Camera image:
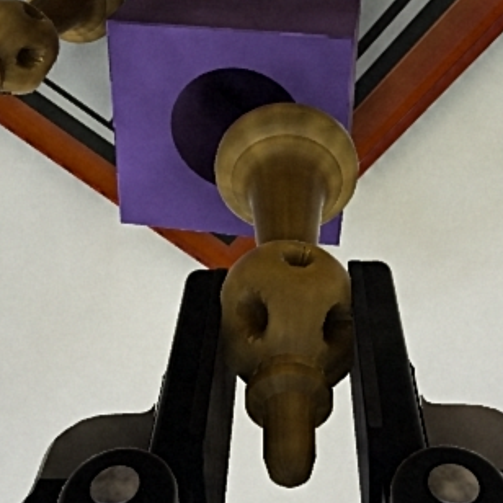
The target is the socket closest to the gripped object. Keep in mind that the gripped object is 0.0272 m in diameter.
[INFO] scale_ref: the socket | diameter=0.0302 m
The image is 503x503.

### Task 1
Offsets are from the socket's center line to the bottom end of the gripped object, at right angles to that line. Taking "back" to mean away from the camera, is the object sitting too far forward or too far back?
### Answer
too far forward

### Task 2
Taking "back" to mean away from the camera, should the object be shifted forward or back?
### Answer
back

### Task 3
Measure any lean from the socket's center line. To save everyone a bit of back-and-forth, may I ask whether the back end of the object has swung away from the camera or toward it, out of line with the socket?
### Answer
Away

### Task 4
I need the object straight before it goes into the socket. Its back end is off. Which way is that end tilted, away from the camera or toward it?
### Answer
Away from the camera.

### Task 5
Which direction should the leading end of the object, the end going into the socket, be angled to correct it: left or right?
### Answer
right

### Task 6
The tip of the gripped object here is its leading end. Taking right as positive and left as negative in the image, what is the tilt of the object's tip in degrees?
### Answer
-9°

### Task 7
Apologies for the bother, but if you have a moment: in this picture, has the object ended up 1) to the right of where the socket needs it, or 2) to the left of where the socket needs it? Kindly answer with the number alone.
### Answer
1

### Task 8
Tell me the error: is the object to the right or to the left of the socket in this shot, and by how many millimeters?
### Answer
To the right, 11.5 millimeters

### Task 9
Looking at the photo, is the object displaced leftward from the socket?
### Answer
No
